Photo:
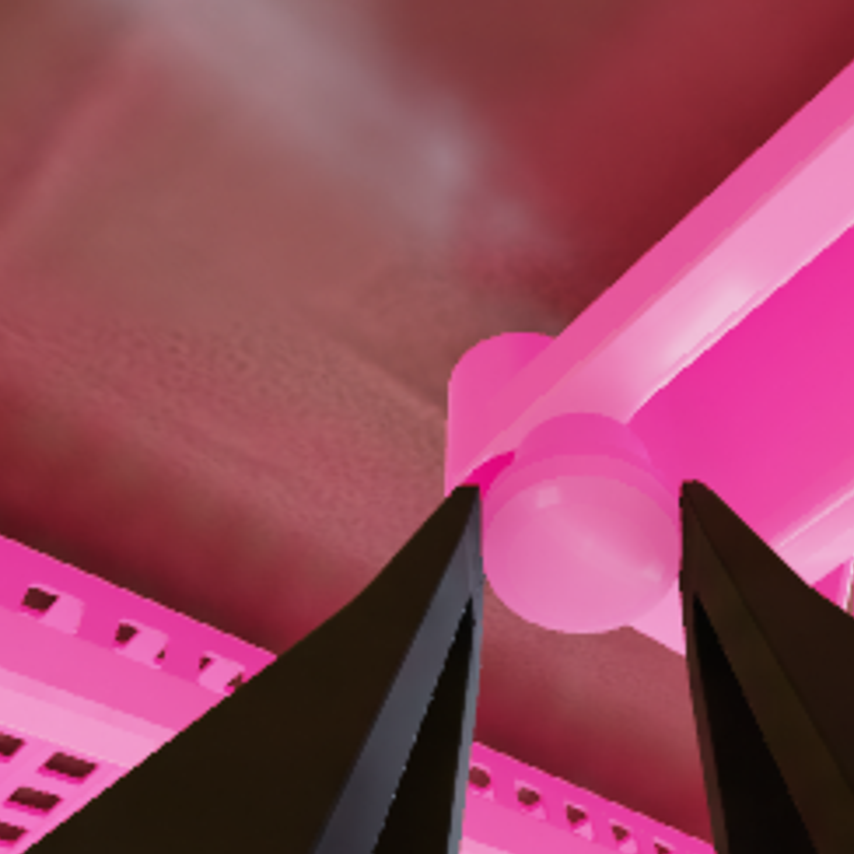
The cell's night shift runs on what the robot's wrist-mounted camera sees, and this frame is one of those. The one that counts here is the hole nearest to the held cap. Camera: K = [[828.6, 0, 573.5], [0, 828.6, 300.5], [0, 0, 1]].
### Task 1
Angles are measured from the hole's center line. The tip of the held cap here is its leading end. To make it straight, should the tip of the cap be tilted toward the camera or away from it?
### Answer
The tip should be tilted 8.8° toward the camera.
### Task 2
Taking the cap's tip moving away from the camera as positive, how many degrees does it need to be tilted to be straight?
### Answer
-8.8°
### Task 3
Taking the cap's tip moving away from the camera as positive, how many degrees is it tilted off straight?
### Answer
8.8°
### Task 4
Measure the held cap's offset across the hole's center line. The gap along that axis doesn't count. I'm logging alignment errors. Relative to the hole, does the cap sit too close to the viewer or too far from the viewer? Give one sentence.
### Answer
It sits too close to the viewer.
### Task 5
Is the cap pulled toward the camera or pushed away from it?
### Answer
pulled
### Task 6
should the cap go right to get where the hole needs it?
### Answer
no
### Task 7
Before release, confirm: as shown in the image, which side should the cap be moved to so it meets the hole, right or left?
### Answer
Left
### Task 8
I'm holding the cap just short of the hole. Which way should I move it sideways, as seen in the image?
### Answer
Left.
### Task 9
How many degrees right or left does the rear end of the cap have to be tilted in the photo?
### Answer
6.1° right.
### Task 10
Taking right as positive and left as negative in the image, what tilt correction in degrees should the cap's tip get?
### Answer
-6.1°
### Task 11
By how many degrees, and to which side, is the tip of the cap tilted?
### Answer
6.1° to the right
